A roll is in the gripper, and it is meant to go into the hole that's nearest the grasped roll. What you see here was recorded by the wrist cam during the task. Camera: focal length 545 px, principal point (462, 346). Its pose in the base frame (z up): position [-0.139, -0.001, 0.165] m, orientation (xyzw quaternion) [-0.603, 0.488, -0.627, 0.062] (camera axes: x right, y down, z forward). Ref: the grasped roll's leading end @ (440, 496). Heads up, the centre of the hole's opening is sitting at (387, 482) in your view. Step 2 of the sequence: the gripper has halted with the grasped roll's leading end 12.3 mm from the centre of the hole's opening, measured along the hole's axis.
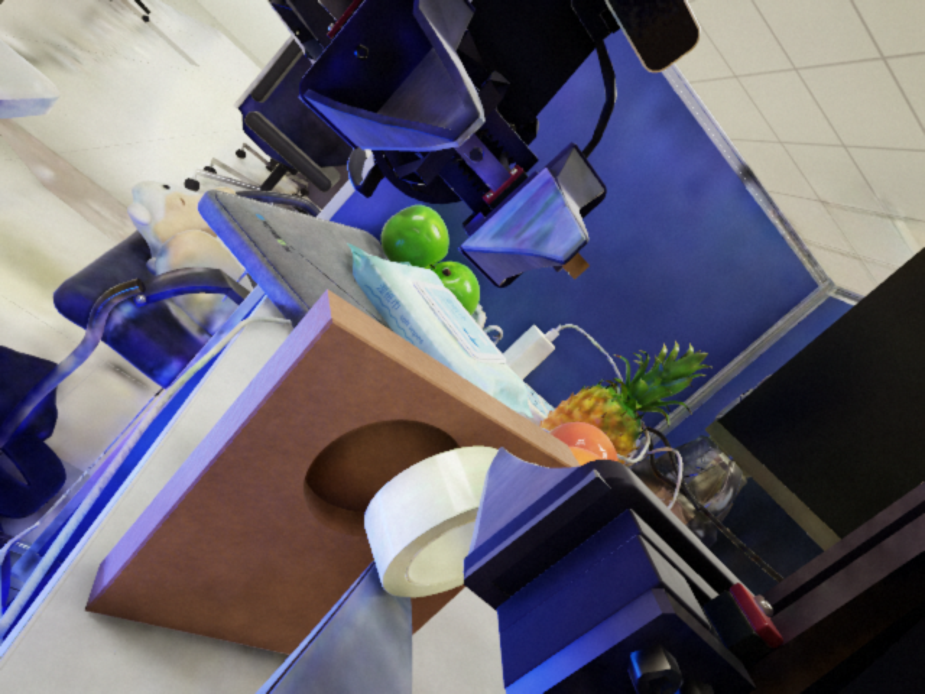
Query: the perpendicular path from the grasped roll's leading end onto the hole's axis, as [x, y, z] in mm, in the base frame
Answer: [0.0, 7.5, -11.9]
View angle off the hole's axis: 46°
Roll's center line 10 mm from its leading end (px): (453, 525)
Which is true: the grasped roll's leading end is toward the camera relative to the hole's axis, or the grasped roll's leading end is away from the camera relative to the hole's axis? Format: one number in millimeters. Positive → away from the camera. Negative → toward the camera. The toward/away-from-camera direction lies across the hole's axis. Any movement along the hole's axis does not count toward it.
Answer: -0.9
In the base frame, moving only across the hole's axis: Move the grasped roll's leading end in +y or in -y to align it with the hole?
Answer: +y
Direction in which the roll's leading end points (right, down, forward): [-0.39, -0.66, 0.64]
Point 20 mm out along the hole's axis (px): (398, 533)
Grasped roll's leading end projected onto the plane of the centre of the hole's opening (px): (431, 466)
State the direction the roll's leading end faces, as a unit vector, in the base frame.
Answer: [0.97, 0.25, 0.04]
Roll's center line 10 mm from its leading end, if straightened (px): (449, 522)
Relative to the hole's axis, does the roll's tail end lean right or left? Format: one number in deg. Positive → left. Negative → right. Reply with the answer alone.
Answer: -7
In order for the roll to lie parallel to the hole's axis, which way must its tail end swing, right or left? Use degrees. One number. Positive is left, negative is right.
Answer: 7
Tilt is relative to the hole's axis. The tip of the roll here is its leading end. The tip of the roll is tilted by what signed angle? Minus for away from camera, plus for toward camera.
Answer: +13°
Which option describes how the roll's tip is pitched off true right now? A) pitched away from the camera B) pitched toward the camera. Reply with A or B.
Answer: B
